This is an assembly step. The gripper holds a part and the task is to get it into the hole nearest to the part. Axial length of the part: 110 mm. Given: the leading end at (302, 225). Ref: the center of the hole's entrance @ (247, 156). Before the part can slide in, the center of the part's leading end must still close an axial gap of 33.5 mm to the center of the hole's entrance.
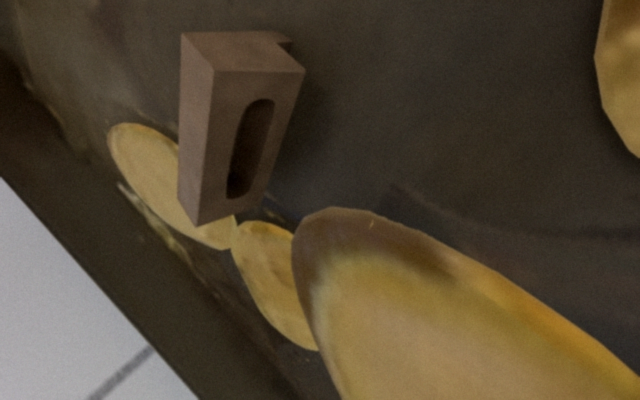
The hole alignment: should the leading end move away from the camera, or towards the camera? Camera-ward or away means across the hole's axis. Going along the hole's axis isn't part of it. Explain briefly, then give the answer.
Leading end at (302, 225), hole at (247, 156)
Gap along the axis ≈ 33.5 mm
Pushed straight in, it lands at (240, 147)
Its miss has a component of 10.9 px towards the camera
Scale that way ≈ 1.95 px/mm
Offset = 10.9 / 1.95 = 5.6 mm
=> Away

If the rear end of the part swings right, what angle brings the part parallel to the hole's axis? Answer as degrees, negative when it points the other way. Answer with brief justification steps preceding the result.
Leading end at (302, 225)
30 mm back along its center line: (373, 320)
If it were straight, that would be at (376, 317)
The difference has a component of 4.7 px left
At about 4.25 px/mm, that's 4.7 / 4.25 = 1.1 mm
Its rear end leans asin(1.1 / 30) = 2° that way, so its leading end points right
=> 2
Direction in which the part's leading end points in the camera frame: [-0.58, -0.72, 0.38]
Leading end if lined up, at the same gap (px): (306, 229)
